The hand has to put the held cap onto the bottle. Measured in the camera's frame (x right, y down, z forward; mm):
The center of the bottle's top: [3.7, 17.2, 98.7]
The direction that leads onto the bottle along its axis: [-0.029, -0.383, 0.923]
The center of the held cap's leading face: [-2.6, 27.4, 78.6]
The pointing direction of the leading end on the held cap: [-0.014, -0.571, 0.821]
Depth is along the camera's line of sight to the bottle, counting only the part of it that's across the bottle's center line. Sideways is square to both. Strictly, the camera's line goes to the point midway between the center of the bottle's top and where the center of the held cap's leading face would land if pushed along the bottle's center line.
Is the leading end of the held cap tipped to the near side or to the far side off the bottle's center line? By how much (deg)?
12° to the near side
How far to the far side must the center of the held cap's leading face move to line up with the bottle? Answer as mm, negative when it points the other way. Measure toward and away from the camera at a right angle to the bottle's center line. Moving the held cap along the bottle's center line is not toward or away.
-1
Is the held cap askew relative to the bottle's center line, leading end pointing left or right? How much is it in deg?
1° right
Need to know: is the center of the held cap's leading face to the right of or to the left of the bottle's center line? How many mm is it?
7 mm left
